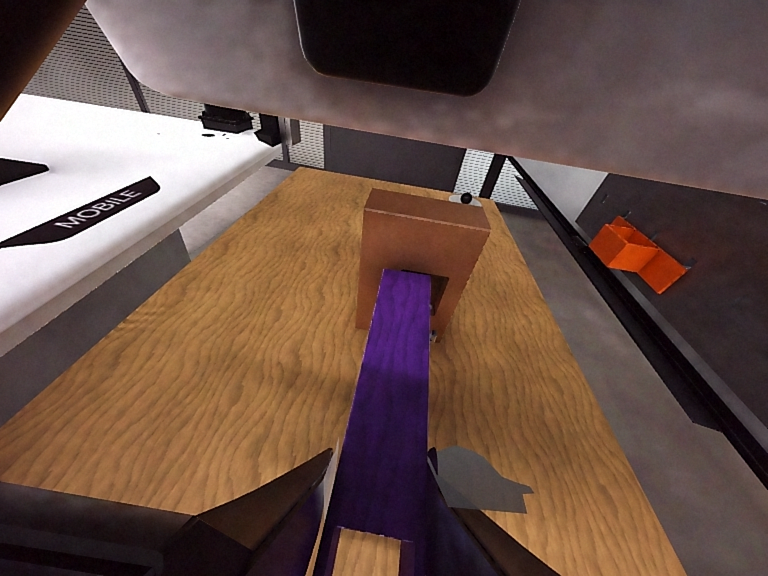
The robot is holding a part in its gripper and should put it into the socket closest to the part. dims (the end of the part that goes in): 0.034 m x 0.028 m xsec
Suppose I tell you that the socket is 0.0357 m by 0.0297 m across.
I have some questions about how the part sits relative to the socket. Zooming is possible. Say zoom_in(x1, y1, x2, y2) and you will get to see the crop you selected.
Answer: zoom_in(210, 160, 620, 570)
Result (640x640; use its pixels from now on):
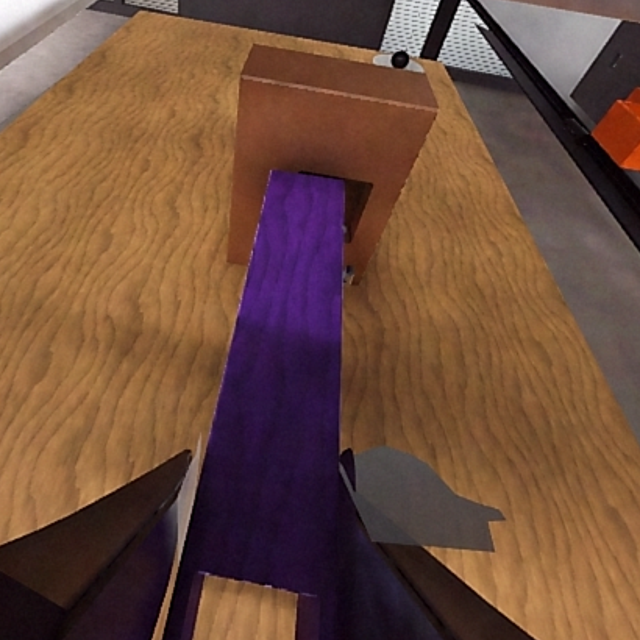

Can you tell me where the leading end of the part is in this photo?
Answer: (302, 205)

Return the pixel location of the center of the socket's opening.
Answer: (326, 209)

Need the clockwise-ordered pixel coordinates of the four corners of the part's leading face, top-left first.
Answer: (271, 168), (345, 179), (329, 238), (265, 228)

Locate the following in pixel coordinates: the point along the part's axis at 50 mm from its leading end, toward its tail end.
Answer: (288, 315)

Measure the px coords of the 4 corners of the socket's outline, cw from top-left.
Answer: (299, 170), (374, 183), (350, 243), (285, 232)

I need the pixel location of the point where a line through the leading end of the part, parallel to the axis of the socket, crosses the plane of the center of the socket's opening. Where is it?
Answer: (303, 198)

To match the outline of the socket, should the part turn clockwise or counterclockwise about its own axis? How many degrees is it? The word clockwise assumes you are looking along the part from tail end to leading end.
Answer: clockwise, 2.7°

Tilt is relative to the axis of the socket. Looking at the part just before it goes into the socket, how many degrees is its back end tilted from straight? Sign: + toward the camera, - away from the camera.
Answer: -1.7°

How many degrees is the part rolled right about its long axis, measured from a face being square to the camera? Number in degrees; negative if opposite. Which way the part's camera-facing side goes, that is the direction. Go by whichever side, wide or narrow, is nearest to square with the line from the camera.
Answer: +2.0

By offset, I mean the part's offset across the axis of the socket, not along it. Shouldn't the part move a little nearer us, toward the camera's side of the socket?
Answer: No

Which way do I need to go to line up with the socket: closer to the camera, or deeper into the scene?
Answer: Deeper into the scene.

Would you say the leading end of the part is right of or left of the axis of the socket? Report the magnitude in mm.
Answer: left, 10.1 mm

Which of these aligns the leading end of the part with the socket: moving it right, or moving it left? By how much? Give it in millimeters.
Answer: right, 10.1 mm

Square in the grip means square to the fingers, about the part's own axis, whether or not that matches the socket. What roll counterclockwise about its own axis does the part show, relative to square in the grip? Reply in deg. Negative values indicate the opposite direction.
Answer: +2.9

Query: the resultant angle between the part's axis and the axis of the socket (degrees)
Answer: 2.1°
